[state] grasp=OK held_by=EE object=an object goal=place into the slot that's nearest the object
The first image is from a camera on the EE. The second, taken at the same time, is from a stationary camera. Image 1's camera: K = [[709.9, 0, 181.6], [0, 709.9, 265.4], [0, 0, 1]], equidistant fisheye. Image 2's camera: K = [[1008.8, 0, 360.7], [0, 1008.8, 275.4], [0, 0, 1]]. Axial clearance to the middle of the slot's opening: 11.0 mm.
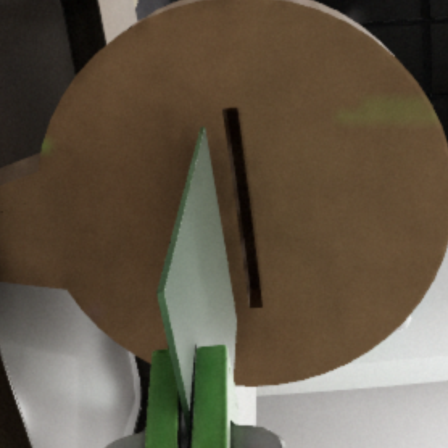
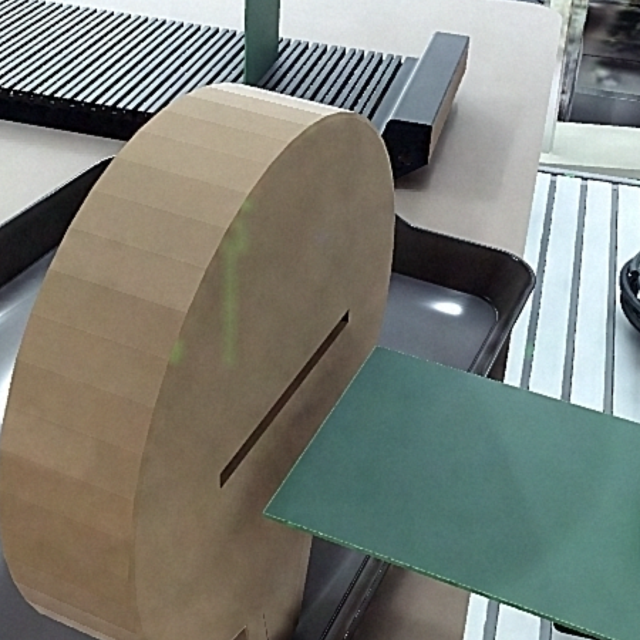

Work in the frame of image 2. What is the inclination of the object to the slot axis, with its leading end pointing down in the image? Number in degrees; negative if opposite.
+1
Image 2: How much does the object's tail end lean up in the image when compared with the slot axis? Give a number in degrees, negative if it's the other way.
+1
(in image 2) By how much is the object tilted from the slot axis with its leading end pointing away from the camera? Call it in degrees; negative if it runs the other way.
+1
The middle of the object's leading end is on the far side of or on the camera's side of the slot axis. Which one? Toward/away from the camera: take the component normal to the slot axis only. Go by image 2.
far side
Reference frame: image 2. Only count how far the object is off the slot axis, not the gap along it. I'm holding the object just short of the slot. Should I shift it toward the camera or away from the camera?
I should shift it toward the camera.
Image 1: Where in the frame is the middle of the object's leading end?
(220, 229)
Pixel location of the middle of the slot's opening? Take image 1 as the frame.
(244, 213)
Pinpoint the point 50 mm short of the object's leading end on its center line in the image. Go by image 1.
(212, 294)
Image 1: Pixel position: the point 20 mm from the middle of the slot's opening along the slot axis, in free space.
(242, 235)
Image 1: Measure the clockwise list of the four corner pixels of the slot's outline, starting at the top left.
(222, 108), (237, 107), (262, 307), (249, 308)
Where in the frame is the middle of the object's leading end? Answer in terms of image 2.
(324, 422)
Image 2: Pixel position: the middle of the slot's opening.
(291, 389)
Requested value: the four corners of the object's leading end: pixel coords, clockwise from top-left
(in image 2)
(375, 345), (375, 348), (262, 516), (262, 512)
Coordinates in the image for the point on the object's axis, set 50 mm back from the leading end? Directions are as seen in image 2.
(486, 474)
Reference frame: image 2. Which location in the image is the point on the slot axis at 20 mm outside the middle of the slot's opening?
(353, 410)
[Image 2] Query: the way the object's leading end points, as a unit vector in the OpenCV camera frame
[-0.92, -0.25, 0.30]
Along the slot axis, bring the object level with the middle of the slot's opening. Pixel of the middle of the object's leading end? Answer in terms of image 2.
(291, 410)
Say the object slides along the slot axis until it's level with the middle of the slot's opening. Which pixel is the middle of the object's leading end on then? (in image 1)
(221, 217)
